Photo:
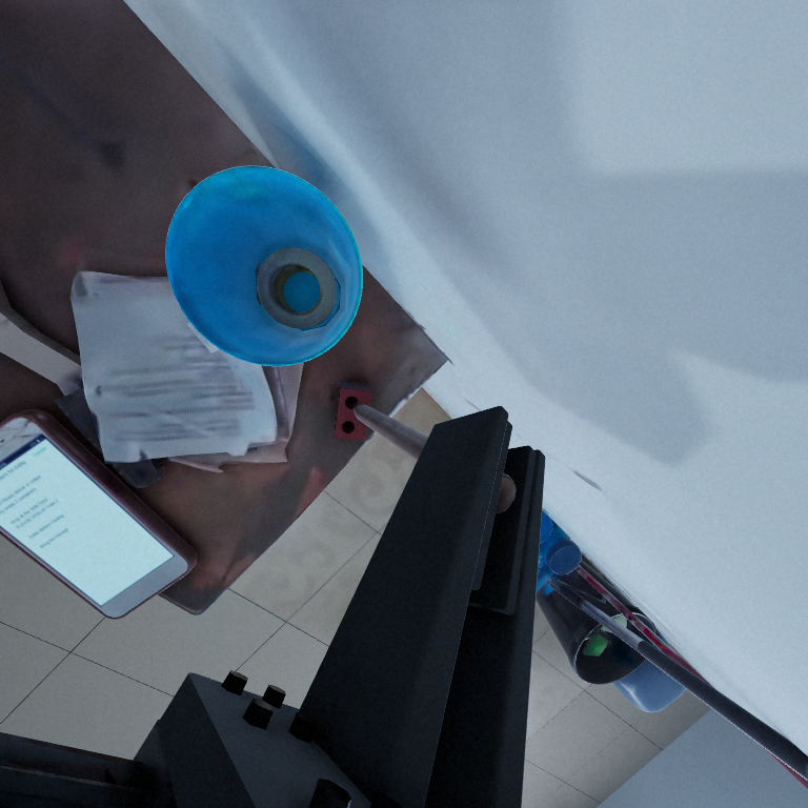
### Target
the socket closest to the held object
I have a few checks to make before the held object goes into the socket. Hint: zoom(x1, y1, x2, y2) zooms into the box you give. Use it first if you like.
zoom(300, 330, 410, 440)
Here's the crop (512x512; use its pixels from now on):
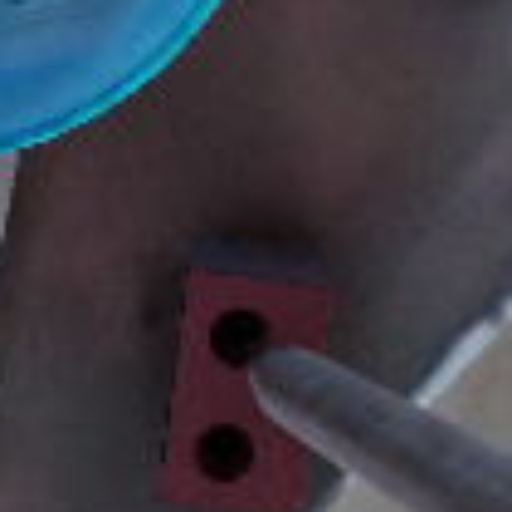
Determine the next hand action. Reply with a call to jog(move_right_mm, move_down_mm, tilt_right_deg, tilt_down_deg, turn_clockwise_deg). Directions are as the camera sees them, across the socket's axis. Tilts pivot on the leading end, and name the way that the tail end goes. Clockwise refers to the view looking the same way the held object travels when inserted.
jog(-1.5, -1.1, -13, 6, 0)
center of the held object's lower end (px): [252, 361]
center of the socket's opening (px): [240, 338]
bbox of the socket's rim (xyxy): [208, 308, 271, 368]
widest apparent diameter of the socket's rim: 62 px
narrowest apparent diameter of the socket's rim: 59 px
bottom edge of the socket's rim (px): [241, 368]
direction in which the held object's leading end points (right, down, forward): [-0.39, -0.14, 0.91]
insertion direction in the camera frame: [-0.18, -0.25, 0.95]
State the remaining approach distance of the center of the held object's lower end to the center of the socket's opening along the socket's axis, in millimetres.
Unclear from nearly end-on: about 0 to 15 mm. A side view would settle it.
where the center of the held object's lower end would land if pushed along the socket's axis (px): [251, 345]
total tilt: 14°
